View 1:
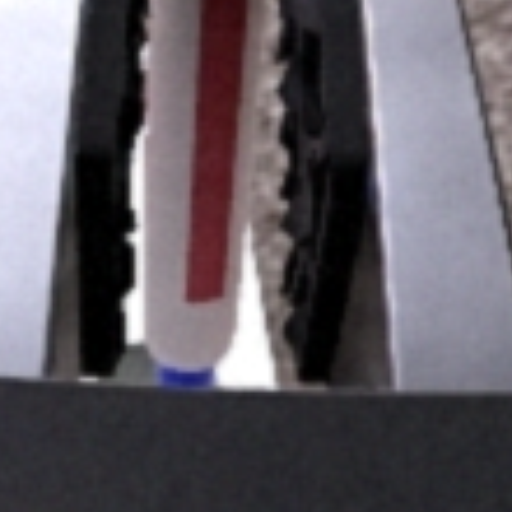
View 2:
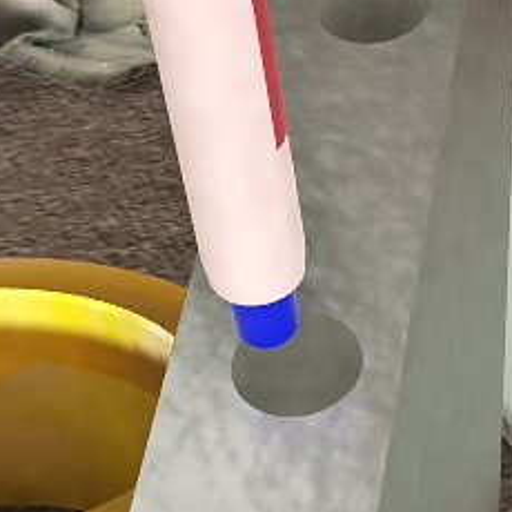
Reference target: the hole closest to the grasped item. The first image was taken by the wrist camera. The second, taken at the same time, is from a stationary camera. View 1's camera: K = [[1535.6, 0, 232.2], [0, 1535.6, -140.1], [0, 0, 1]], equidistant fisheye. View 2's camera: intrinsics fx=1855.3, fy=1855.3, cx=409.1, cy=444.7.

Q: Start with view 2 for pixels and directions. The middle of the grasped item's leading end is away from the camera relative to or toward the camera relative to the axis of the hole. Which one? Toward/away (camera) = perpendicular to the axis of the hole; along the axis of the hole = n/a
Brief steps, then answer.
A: View 2: leading end at [268, 329], hole at [296, 363]
View 1: leading end at [186, 380], hole at [158, 382]
Let g be the gap along the axis, d the offset away from view 2's camera, and s the offset to the right in view 2
s ≈ -2.1 mm
In view 2 it looks 4.1 mm out along the axis: 0.63 g + 0.78 d + 0.01 s = 4.1
In view 1 it looks 0.4 mm out along the axis: 0.65 g - 0.69 d - 0.33 s = 0.4
Solving: g = 2.8 mm, d = 3.0 mm
So: Away

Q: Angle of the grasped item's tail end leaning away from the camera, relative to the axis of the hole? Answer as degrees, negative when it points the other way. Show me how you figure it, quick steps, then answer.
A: Leading end at [268, 329]
30 mm back along its center line: [225, 105]
If it were straight, that would be at [220, 125]
The difference has a component of 19.5 px away from the camera
At about 7.57 px/mm, that's 19.5 / 7.57 = 2.6 mm
Its tail end leans asin(2.6 / 30) = 5° that way, so its leading end points toward the camera
So: +5

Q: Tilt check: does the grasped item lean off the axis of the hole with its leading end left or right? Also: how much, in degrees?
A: Left, 2 deg

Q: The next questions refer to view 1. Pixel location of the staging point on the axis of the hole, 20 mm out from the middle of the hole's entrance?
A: [159, 265]

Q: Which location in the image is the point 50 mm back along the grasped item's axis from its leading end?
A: [204, 67]

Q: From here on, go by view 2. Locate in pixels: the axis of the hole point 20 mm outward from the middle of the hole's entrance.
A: [268, 236]

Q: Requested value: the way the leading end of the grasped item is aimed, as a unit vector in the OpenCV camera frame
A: [0.08, 0.65, 0.76]

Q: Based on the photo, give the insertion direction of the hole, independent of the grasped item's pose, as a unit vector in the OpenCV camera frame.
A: [0.09, 0.58, 0.81]

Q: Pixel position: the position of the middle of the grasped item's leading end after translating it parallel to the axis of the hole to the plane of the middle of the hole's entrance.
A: [272, 345]

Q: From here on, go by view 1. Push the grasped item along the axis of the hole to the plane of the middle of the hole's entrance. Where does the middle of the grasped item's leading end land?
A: [185, 395]

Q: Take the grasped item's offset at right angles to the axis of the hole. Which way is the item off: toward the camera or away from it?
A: Toward the camera, 1.8 mm.

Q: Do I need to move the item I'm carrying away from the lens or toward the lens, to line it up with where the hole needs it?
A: I need to move it away from the lens.
